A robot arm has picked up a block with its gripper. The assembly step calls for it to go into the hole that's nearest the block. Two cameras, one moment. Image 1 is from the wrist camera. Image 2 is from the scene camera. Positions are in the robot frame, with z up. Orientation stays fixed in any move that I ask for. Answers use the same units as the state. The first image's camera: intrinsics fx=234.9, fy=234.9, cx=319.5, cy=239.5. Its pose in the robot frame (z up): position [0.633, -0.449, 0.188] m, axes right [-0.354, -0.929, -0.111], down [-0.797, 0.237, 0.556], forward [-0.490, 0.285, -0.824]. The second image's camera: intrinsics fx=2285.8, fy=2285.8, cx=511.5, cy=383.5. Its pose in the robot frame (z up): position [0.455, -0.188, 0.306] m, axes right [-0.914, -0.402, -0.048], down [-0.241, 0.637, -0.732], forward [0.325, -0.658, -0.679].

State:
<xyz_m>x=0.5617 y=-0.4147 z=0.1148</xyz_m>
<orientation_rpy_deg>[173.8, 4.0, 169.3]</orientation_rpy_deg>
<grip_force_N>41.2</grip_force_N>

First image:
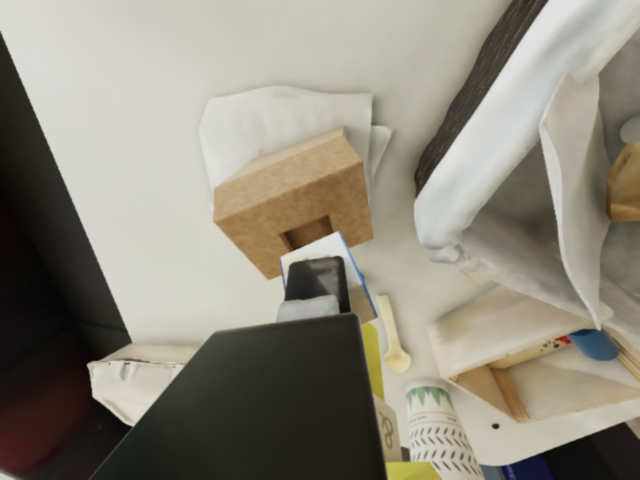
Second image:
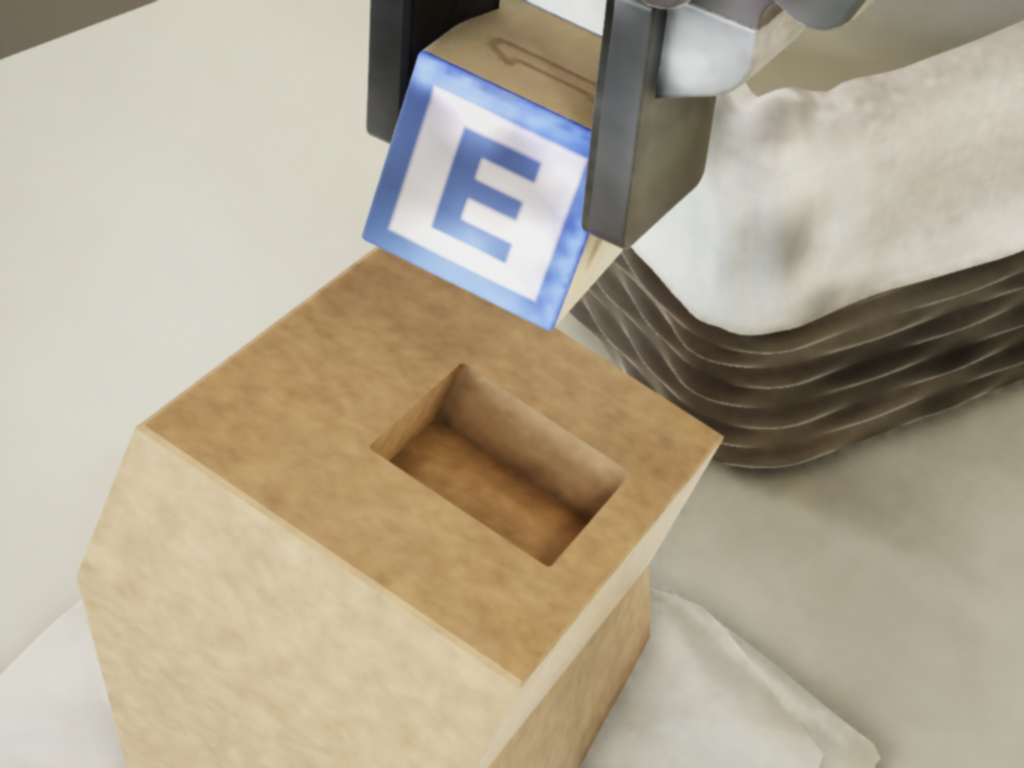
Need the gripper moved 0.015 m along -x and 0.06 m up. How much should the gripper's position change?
x=-0.0150 y=0.0000 z=0.0600

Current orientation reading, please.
[173.8, 4.0, 169.3]
